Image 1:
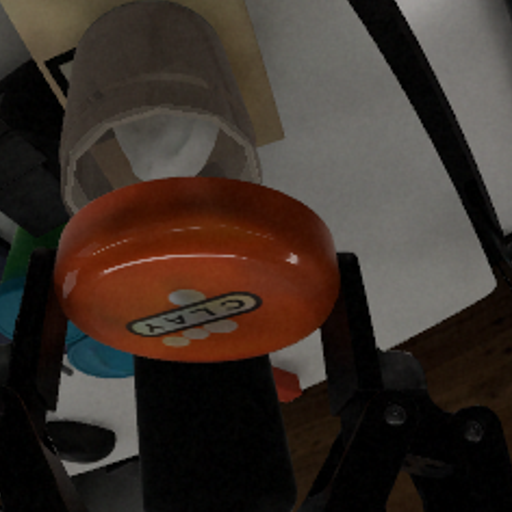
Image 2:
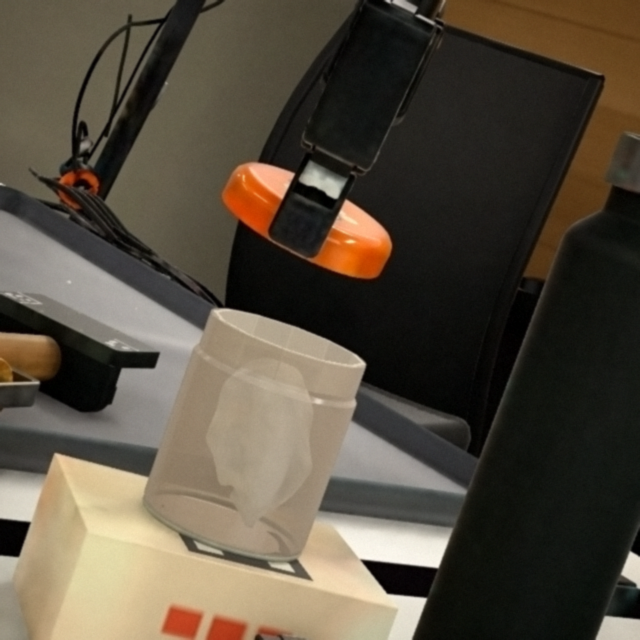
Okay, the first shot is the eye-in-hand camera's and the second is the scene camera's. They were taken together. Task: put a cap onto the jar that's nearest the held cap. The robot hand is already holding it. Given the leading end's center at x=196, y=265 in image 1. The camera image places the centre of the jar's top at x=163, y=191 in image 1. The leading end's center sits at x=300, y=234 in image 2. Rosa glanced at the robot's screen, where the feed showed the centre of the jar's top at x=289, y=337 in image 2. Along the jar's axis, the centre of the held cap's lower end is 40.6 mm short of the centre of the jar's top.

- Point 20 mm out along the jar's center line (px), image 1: x=168, y=235
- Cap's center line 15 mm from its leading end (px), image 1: x=196, y=316
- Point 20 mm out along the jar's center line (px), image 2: x=306, y=291
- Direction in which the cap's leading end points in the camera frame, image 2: [-0.45, 0.85, 0.26]
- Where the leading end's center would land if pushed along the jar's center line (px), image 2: x=268, y=327
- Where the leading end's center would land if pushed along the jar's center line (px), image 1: x=181, y=167
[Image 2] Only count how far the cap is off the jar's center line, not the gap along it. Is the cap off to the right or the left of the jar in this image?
The left
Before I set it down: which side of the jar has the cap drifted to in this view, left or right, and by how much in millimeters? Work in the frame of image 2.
Left, 9.6 millimeters
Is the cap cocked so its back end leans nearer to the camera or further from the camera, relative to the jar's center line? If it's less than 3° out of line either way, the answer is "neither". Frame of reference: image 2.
Nearer
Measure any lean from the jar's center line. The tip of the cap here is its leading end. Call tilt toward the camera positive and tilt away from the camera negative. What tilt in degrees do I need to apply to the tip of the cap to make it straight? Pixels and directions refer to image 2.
+7°
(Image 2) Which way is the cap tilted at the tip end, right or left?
Left
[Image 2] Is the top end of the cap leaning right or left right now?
Right
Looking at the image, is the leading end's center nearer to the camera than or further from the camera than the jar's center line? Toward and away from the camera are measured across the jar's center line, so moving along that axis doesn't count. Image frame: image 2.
Further
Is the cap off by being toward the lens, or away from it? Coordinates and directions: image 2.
Away from the lens, 6.3 mm.
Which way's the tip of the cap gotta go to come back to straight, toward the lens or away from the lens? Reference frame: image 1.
Away
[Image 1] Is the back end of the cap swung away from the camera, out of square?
Yes
